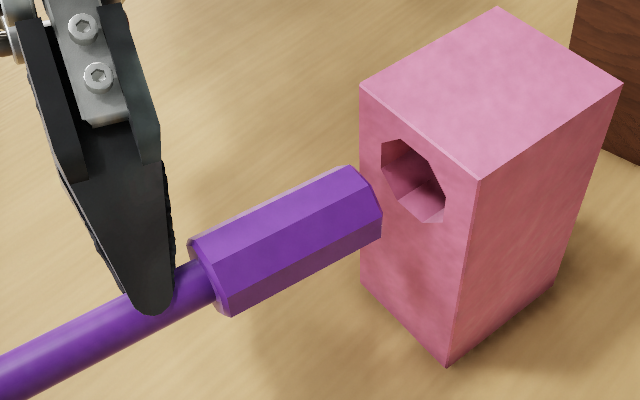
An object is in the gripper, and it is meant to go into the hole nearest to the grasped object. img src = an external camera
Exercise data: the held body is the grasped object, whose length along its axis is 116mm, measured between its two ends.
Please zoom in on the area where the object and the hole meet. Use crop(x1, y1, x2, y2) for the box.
crop(130, 30, 500, 400)
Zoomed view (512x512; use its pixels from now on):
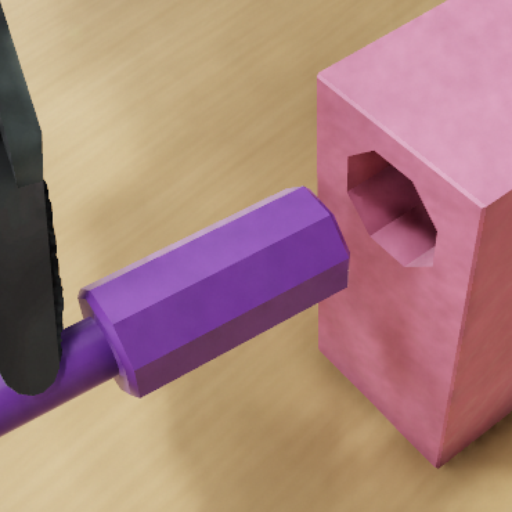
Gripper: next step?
Tilt the object's tail end 5 degrees toward the bottom of the picture, pivoting on its leading end. Move the object 2.8 mm toward the bottom of the picture and 1.5 mm toward the viewer. Then slide it straight in.
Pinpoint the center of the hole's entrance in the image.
[389, 210]
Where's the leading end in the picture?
[321, 234]
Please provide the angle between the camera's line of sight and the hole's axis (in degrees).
62
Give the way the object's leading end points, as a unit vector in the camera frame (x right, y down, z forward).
[0.84, -0.42, 0.33]
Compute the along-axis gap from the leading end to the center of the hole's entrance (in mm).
12.3
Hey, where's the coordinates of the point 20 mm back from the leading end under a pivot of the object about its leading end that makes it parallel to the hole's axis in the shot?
[223, 297]
